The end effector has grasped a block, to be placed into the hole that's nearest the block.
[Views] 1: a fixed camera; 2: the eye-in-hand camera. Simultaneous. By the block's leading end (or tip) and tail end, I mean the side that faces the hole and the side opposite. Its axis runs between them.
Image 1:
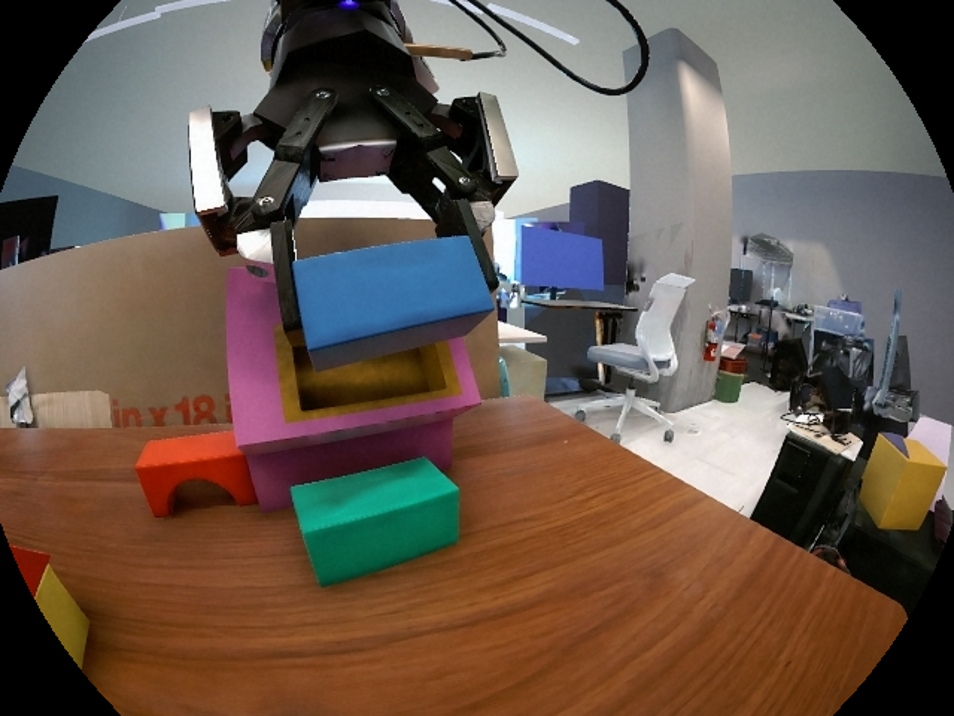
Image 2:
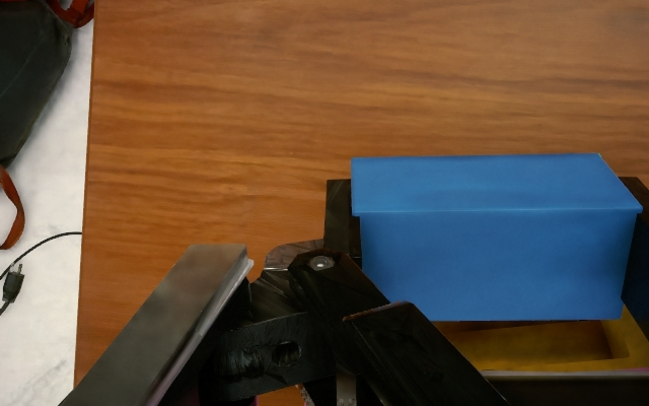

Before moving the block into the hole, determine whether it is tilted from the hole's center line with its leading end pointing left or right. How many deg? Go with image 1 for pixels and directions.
right, 8°
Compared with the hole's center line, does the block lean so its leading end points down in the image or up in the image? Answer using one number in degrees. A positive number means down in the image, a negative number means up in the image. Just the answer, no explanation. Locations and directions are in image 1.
-8
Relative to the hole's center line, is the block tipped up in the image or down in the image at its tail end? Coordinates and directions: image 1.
down
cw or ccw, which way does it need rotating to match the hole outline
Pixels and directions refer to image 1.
cw
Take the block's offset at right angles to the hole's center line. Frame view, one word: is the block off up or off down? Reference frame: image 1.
up
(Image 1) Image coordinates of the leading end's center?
(384, 317)
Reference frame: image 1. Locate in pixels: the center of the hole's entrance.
(370, 361)
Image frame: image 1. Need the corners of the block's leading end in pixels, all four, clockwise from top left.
(299, 299), (445, 271), (466, 335), (315, 373)
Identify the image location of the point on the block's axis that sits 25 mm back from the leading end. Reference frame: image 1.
(394, 288)
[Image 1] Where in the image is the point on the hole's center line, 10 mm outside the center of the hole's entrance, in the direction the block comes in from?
(376, 352)
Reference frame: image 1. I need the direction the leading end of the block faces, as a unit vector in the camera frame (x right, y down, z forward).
[-0.37, 0.25, 0.90]
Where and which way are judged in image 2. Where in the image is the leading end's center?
(475, 286)
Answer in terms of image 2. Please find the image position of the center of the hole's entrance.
(487, 323)
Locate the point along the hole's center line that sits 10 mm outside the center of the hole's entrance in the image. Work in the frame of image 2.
(484, 294)
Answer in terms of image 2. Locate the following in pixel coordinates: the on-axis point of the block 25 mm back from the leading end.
(483, 193)
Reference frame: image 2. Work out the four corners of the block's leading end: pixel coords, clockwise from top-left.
(351, 256), (582, 254), (622, 321), (353, 323)
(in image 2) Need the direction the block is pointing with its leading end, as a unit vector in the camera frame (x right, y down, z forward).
[0.03, 0.89, 0.45]
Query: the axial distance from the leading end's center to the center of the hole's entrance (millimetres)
21.0 mm
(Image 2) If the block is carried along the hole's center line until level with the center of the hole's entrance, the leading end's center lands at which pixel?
(484, 350)
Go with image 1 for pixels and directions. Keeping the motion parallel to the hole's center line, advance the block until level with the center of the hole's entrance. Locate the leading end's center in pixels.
(370, 339)
